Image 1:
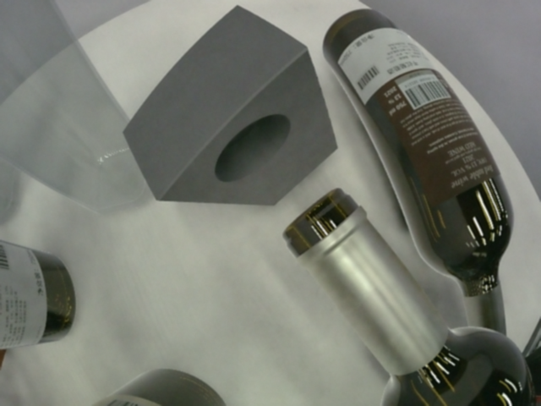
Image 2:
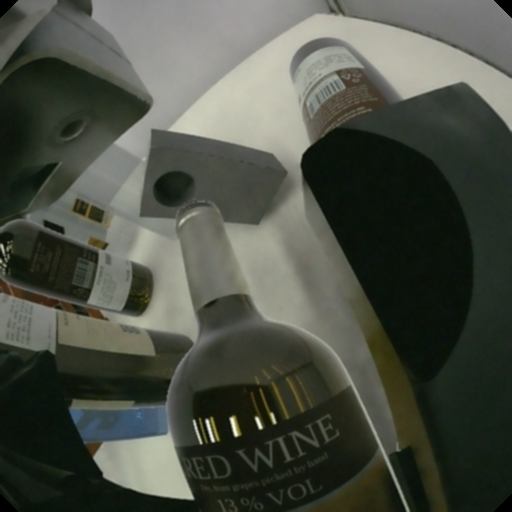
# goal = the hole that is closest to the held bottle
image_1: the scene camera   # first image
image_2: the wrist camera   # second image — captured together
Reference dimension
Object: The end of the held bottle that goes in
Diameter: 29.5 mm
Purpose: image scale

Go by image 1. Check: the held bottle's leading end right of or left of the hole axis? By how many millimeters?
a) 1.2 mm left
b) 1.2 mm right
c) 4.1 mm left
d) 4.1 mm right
b
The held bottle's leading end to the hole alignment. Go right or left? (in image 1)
Left
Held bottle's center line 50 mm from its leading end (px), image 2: (215, 279)
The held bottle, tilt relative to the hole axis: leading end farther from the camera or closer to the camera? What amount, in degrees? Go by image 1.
Closer, 1°
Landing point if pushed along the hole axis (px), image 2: (190, 192)
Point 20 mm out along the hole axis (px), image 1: (293, 196)
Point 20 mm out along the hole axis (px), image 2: (177, 207)
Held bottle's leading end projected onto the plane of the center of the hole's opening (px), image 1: (266, 158)
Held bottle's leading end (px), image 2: (196, 214)
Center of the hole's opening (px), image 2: (174, 189)
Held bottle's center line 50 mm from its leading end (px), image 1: (392, 315)
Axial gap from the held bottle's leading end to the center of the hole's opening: 25.3 mm
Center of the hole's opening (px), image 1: (254, 150)
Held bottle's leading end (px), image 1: (309, 210)
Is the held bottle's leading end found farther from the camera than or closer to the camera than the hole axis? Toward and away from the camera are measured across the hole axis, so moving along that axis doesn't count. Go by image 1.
Farther
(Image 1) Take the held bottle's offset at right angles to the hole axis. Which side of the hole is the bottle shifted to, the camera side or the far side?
The far side, 12.1 mm.
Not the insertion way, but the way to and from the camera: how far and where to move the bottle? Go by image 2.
5.1 mm closer to the camera
